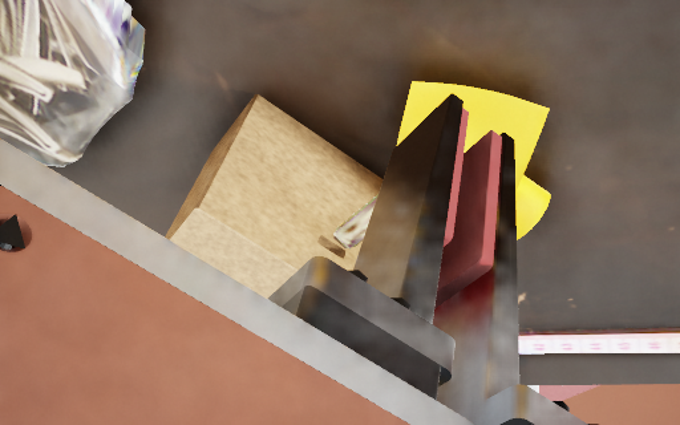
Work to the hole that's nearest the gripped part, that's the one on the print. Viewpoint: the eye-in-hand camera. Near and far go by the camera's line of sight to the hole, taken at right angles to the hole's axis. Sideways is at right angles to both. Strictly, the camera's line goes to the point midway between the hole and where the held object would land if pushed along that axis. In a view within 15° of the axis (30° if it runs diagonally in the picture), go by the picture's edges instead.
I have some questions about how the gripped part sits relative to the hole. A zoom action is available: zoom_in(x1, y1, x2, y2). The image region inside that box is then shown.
zoom_in(280, 180, 420, 320)
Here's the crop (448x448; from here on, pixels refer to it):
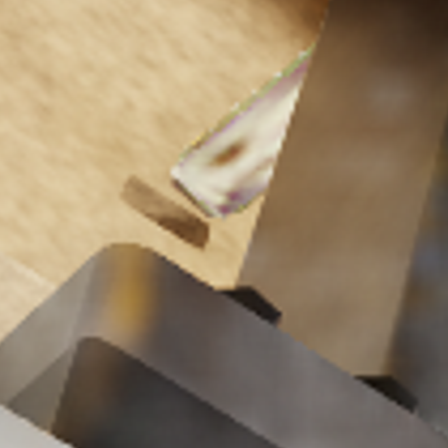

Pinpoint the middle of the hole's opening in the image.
(165, 213)

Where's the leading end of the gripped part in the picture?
(191, 198)

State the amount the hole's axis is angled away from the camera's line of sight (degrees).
47°

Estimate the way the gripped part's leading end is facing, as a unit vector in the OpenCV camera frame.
[-0.53, 0.46, 0.71]

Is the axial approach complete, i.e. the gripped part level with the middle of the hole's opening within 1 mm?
No

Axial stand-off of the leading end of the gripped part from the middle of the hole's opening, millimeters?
3.2 mm

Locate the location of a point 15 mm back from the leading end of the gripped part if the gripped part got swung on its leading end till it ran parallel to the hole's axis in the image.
(290, 108)

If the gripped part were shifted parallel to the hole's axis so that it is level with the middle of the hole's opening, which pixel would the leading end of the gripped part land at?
(171, 216)

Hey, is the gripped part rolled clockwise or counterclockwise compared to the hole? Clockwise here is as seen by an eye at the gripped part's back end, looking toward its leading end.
Clockwise

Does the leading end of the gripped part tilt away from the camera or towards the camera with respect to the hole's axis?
Away

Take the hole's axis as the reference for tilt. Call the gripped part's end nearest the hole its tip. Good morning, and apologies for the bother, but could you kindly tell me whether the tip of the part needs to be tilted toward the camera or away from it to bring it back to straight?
Toward

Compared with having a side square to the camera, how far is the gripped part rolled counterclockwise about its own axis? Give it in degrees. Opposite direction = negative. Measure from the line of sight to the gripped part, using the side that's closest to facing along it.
+11

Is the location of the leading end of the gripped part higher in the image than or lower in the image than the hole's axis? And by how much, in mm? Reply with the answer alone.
Lower, 0.6 mm

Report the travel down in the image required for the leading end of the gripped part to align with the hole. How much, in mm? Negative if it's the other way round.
-0.6
